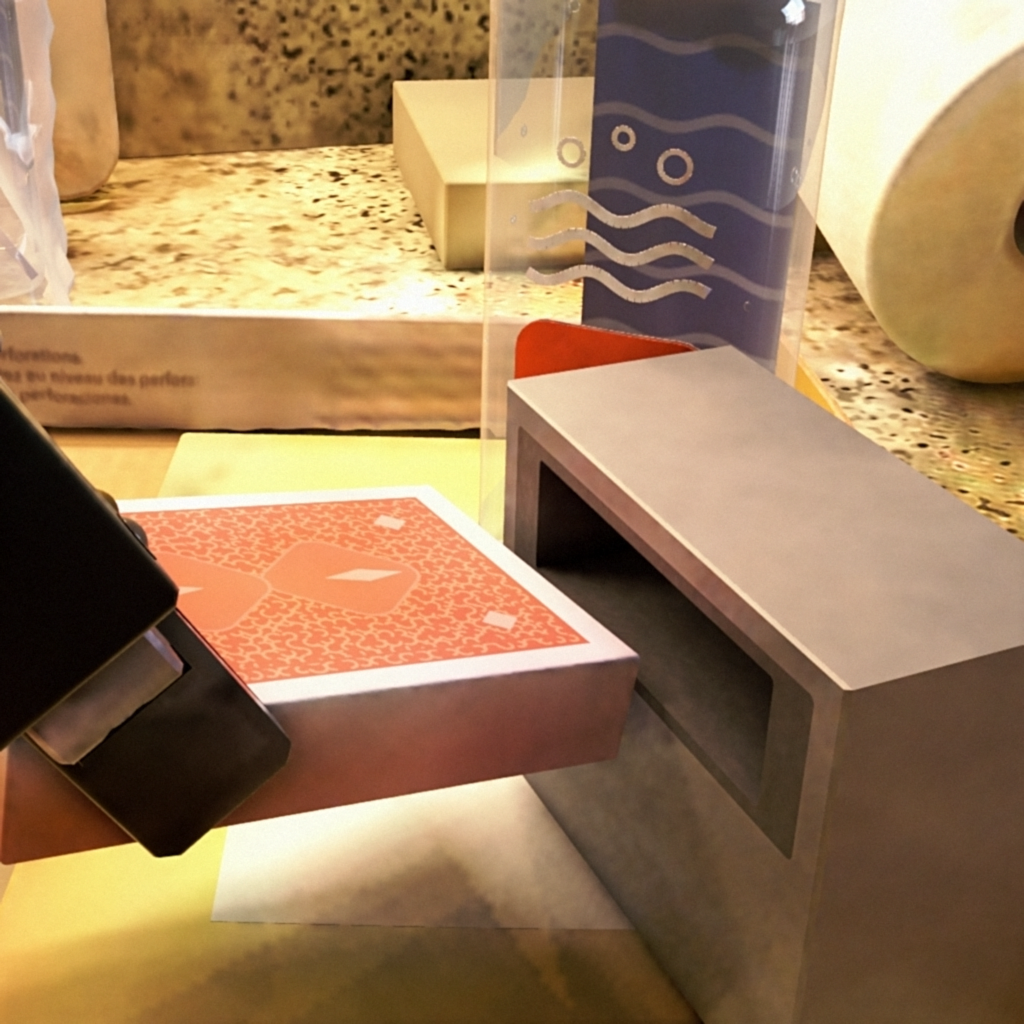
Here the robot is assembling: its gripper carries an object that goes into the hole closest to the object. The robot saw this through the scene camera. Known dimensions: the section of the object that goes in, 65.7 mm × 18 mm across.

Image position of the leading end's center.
(516, 609)
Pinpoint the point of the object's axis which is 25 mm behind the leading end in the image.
(382, 623)
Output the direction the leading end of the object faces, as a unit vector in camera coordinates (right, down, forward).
[0.84, -0.06, 0.54]
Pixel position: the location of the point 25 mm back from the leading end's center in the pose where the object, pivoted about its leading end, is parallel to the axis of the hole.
(373, 640)
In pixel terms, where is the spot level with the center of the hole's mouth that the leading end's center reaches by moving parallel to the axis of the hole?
(549, 602)
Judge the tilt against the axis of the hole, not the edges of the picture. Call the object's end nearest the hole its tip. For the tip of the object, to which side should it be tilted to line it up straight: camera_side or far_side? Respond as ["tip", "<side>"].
["tip", "camera_side"]
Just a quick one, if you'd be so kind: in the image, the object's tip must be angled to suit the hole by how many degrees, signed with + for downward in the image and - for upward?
-5°
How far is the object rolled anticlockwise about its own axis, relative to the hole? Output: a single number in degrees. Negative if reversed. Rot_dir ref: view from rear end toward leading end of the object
2
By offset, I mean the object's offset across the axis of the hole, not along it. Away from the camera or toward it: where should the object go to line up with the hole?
Toward it
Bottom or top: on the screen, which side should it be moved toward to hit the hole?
bottom
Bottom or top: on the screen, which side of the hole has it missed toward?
top
